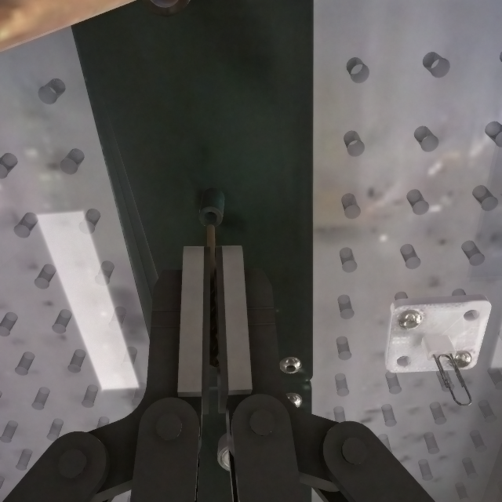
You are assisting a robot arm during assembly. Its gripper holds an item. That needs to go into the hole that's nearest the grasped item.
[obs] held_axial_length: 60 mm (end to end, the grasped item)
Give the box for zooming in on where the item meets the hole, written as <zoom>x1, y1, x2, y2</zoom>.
<zoom>160, 190, 260, 290</zoom>
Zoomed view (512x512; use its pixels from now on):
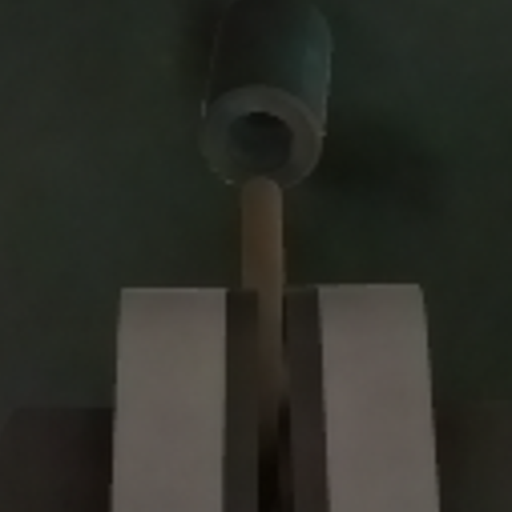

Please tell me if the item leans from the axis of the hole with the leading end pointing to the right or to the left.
Left

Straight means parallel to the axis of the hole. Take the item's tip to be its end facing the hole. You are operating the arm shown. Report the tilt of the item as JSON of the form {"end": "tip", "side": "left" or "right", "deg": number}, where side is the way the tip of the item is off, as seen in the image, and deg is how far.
{"end": "tip", "side": "left", "deg": 5}

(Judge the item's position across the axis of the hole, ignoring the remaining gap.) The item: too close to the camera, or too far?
Too far
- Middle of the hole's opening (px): (259, 142)
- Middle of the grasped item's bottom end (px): (260, 191)
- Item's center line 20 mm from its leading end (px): (265, 374)
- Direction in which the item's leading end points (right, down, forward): [-0.08, -0.57, 0.82]

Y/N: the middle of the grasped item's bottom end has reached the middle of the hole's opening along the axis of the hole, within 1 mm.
No
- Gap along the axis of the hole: 0.0035 m
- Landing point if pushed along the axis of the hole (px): (264, 163)
